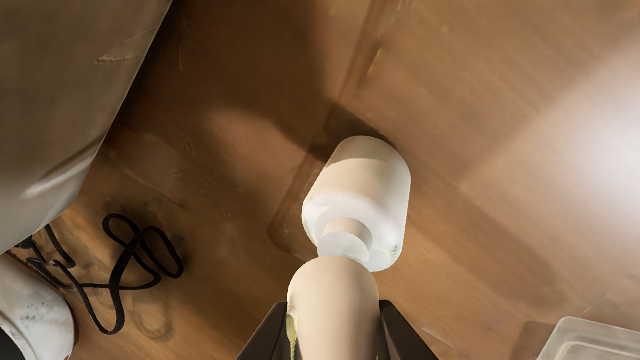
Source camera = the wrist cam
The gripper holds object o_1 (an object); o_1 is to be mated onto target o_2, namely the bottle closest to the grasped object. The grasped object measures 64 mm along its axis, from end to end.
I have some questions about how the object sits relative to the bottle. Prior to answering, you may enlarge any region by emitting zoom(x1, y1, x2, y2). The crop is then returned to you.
zoom(240, 170, 430, 360)
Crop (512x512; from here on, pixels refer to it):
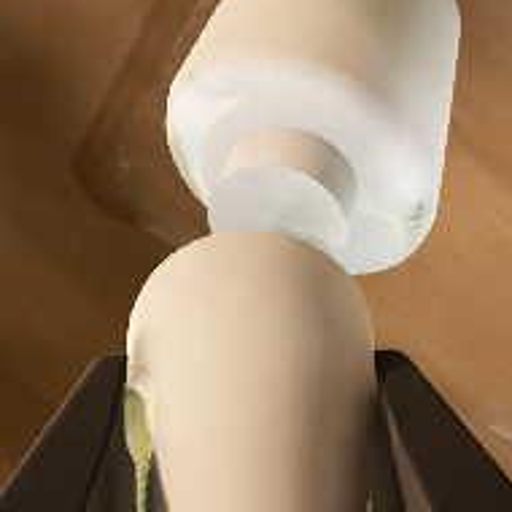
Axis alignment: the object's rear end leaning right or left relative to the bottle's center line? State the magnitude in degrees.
right, 11°
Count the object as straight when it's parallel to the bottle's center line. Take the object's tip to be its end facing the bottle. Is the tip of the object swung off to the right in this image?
No.
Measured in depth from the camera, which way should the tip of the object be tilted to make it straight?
Toward the camera
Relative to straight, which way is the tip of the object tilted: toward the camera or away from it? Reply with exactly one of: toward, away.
away
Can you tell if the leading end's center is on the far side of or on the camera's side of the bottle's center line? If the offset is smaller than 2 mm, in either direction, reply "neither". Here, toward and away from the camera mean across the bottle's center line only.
far side
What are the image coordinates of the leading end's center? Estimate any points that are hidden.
x=250, y=330
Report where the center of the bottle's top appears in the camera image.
x=276, y=224
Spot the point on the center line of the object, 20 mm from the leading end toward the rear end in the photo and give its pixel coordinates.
x=250, y=472
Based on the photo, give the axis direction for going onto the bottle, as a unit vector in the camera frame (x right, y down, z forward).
[0.26, -0.44, 0.86]
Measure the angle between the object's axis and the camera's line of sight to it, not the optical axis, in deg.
35°
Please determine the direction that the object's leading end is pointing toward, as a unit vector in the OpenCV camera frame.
[0.03, -0.34, 0.94]
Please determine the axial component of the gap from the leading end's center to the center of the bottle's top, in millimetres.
14.4 mm
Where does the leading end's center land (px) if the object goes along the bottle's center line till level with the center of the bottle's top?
x=280, y=244
